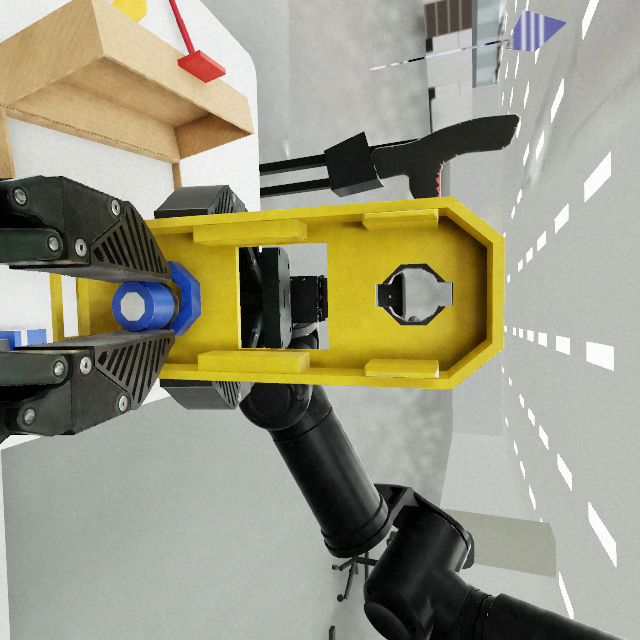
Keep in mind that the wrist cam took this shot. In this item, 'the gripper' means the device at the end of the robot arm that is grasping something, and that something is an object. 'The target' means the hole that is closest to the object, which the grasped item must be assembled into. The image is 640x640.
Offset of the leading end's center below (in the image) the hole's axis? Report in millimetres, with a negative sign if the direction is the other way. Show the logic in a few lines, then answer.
Leading end at (161, 305), hole at (158, 299)
Gap along the axis ≈ 0.6 mm
Pushed straight in, it lands at (162, 305)
Its miss has a component of 6.4 px down in the image
Scale that way ≈ 2.11 px/mm
Offset = 6.4 / 2.11 = 3.0 mm
Answer: 3.0

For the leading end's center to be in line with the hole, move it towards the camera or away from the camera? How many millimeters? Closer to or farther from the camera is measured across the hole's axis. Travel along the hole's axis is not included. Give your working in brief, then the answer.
Leading end at (161, 305), hole at (158, 299)
Gap along the axis ≈ 0.6 mm
Pushed straight in, it lands at (162, 305)
Its miss has a component of 3.6 px towards the camera
Scale that way ≈ 1.82 px/mm
Offset = 3.6 / 1.82 = 2.0 mm
Answer: 2.0 mm away
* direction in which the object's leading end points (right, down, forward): [0.27, -0.05, 0.96]
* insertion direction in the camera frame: [0.26, -0.06, 0.96]
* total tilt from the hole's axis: 1°
